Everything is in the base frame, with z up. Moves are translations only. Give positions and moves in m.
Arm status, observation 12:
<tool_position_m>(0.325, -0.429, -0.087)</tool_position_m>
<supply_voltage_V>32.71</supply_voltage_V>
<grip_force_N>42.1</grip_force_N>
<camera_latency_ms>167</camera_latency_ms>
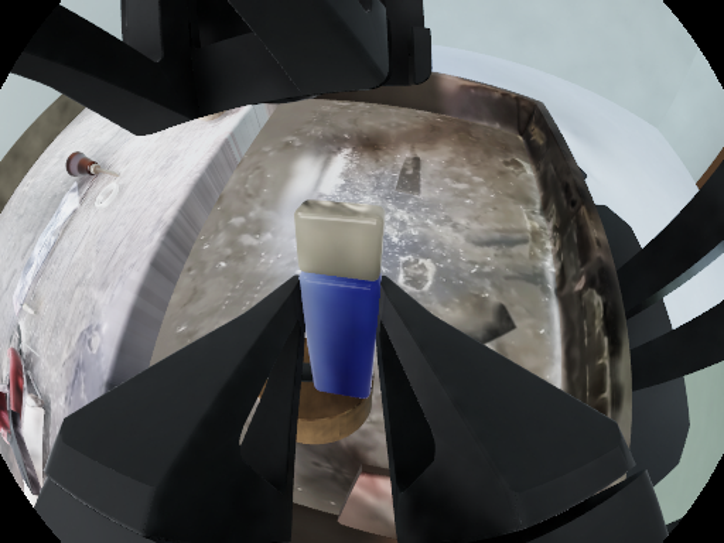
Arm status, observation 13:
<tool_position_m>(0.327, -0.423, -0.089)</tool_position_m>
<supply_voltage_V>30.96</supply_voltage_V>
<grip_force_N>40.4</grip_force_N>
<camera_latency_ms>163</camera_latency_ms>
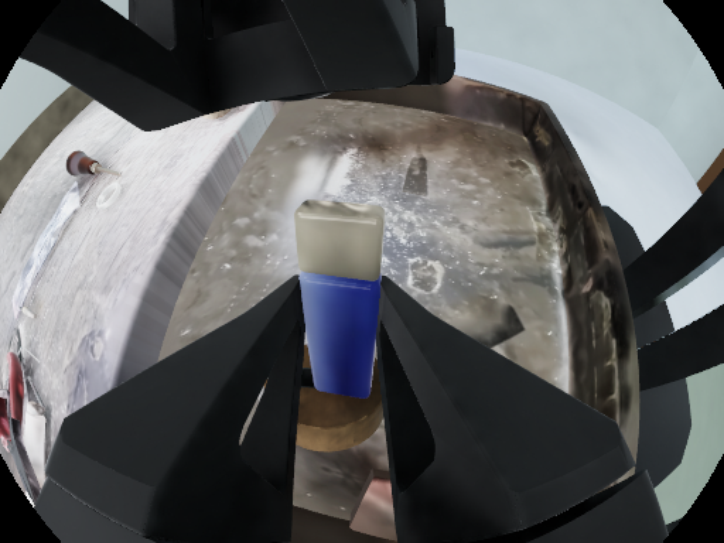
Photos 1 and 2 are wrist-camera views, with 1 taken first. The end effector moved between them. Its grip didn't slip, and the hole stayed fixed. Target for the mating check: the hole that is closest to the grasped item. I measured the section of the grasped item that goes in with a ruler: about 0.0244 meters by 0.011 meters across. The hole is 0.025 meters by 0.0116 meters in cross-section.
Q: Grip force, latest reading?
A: 40.4 N
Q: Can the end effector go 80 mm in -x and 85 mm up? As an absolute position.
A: (0.247, -0.423, -0.004)
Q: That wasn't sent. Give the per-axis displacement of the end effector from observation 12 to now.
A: (0.002, 0.006, -0.002)
